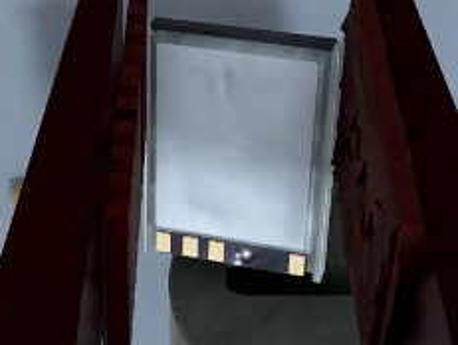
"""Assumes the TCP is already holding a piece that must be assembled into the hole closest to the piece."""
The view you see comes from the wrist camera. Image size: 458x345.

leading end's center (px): (231,263)
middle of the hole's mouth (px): (319,279)
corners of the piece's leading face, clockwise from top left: (147,242), (324,272), (319,285), (139,254)
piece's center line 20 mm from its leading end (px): (237,119)
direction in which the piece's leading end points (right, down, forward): [-0.01, 0.88, 0.48]
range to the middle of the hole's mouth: 15.5 cm
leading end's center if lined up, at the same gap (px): (323,252)
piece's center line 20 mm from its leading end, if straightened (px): (236,158)
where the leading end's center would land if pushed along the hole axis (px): (229,289)
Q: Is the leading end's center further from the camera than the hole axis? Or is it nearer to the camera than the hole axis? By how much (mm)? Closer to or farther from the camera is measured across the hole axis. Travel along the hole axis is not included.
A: 3.2 mm nearer
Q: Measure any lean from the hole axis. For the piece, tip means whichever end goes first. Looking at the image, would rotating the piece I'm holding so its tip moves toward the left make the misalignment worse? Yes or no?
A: No
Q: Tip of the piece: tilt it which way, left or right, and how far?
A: 2° to the left
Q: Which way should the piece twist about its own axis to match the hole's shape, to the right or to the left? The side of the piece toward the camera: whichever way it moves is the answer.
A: right
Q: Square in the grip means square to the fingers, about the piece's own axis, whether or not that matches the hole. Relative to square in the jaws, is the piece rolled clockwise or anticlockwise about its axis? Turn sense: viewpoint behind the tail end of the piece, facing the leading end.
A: clockwise
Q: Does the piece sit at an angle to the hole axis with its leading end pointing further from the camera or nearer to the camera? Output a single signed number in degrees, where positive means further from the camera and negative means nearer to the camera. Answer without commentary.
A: -22
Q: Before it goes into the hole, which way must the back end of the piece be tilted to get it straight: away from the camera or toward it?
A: The back end must be tilted 22° toward the camera.
